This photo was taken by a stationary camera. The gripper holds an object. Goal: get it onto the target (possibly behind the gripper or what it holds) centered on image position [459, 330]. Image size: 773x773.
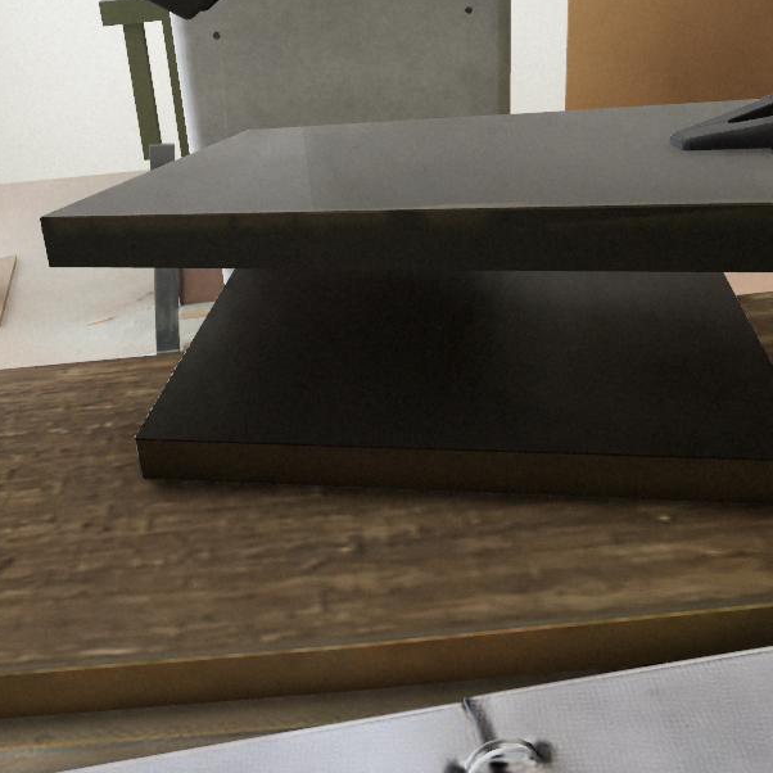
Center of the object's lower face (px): [428, 200]
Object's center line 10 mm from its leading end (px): [426, 171]
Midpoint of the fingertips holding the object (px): [673, 174]
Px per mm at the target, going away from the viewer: 1.3
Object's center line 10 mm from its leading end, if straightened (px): [427, 172]
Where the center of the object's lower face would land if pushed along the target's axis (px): [432, 325]

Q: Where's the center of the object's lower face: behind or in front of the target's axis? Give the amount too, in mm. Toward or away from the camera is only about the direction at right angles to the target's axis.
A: 4.7 mm behind

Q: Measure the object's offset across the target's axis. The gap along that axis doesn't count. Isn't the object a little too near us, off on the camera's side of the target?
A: No

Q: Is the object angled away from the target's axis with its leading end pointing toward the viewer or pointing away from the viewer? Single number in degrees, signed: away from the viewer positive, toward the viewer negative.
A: -7

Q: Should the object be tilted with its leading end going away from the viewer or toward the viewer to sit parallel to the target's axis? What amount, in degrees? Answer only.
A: 7° away

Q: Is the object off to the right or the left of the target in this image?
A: The left

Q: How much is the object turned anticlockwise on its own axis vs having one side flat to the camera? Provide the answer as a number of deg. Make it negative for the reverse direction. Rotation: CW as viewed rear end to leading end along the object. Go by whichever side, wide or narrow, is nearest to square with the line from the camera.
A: -16

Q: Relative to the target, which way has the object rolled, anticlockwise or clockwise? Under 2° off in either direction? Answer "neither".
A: Clockwise

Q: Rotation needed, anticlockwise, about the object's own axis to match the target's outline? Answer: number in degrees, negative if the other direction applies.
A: 11

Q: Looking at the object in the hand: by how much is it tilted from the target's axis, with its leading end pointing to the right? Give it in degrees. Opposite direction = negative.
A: 2

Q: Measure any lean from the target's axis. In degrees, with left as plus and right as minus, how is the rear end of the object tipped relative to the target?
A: +2°
